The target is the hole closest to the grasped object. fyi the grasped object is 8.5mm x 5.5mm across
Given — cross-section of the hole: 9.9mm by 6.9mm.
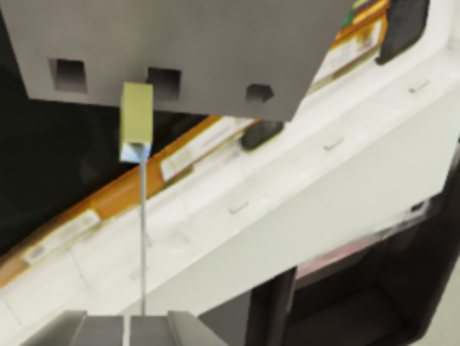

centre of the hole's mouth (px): (163, 85)
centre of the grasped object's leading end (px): (136, 94)
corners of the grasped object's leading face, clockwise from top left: (124, 79), (153, 82), (146, 107), (120, 105)
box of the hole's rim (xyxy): [145, 66, 182, 102]
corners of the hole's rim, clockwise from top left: (146, 66), (182, 70), (178, 102), (145, 99)
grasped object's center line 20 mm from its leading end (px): (134, 197)
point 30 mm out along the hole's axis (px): (149, 238)
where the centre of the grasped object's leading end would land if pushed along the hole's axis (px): (137, 82)
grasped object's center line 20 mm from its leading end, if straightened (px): (127, 196)
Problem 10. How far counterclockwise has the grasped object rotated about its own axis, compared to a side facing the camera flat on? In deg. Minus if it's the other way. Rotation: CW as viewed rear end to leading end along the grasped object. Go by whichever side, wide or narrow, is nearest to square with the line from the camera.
-6
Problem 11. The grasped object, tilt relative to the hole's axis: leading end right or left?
left
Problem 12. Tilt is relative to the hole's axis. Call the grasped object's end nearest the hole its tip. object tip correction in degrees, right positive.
4
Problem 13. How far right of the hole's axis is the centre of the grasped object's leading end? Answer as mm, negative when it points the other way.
-5
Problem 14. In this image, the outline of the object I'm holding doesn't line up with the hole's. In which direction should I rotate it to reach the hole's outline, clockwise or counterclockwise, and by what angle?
Counterclockwise, 6°.
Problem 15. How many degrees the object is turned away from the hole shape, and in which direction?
6° clockwise
